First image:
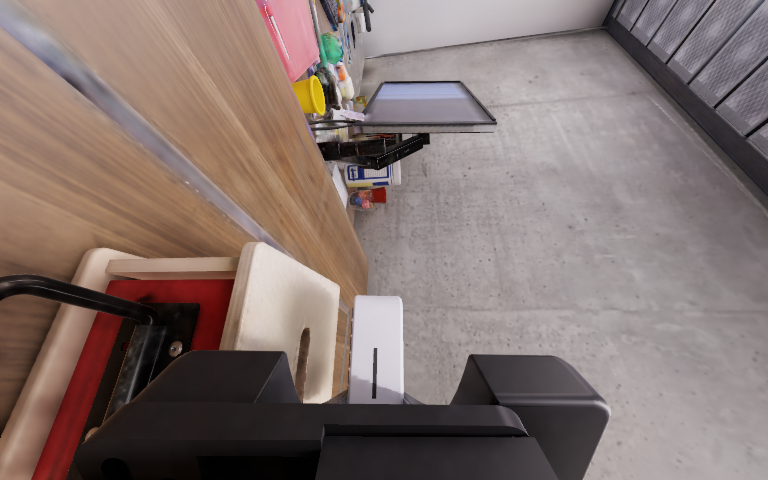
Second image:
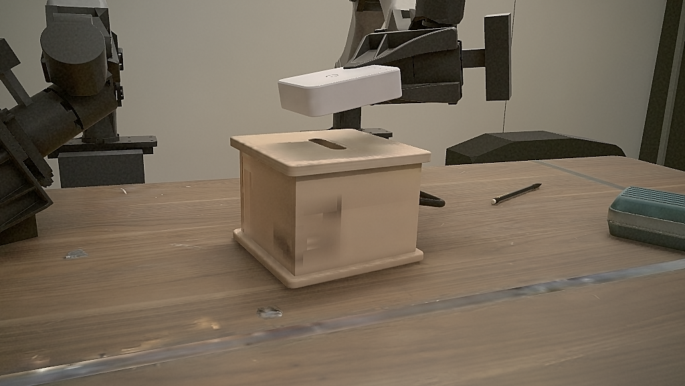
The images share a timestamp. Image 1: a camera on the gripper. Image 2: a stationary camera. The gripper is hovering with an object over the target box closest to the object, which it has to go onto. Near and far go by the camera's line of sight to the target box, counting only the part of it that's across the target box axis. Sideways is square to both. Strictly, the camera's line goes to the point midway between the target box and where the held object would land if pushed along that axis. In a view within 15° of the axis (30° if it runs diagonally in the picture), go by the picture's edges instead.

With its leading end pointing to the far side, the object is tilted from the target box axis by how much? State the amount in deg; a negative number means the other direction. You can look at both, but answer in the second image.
+5

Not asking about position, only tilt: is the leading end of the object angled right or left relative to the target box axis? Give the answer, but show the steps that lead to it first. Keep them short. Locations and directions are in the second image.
Leading end at (341, 102)
20 mm back along its center line: (338, 82)
If it were straight, that would be at (341, 81)
The difference has a component of 3.1 px left
At about 1.05 px/mm, that's 3.1 / 1.05 = 3.0 mm
Its tail end leans asin(3.0 / 20) = 9° that way, so its leading end points right
Answer: right

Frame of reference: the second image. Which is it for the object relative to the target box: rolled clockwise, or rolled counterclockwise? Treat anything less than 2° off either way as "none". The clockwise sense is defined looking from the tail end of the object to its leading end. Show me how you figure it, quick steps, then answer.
Across its leading end, its midline runs from (294, 113) to (383, 93)
Matched to the target box, that would run from (295, 113) to (383, 92)
So it's rolled about 1° clockwise
Answer: none

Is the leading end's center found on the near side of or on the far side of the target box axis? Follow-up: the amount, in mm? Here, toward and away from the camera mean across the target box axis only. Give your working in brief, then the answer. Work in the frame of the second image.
The second image: leading end at (341, 102), target box at (326, 143)
The first image: leading end at (354, 361), target box at (301, 371)
Let g be the gap along the axis, d the offset away from the second image's camera, and s the offset to the right in the second image
s ≈ 13.1 mm
In the second image it looks 39.7 mm out along the axis: 0.98 g + 0.19 d = 39.7
In the first image it looks -7.3 mm across the axis (down is positive): 0.93 d - 0.36 s = -7.3
Solving: g = 41.0 mm, d = -2.8 mm
Answer: near side, 2.8 mm

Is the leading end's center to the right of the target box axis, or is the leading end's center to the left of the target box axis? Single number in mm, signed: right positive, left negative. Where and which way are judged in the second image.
+13.1

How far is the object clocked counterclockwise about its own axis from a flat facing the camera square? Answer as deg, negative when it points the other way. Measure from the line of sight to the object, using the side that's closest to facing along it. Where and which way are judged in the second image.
+28
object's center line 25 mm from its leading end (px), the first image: (391, 361)
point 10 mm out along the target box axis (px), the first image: (315, 371)
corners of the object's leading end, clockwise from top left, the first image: (352, 292), (360, 309), (356, 407), (341, 471)
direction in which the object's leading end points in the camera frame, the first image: [-1.00, -0.03, -0.03]
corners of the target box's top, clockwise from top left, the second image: (227, 136), (352, 128), (434, 152), (289, 166)
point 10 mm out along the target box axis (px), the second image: (326, 133)
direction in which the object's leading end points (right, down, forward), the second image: [0.12, 0.93, 0.35]
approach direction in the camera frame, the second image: [-0.03, 0.96, 0.27]
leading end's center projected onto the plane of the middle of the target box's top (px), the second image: (339, 144)
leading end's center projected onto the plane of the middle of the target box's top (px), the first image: (297, 359)

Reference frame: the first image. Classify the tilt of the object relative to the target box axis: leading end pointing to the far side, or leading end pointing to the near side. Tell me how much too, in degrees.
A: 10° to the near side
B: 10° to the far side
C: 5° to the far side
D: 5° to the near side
A

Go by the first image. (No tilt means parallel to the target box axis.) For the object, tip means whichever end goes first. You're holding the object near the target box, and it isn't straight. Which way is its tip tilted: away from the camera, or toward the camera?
toward
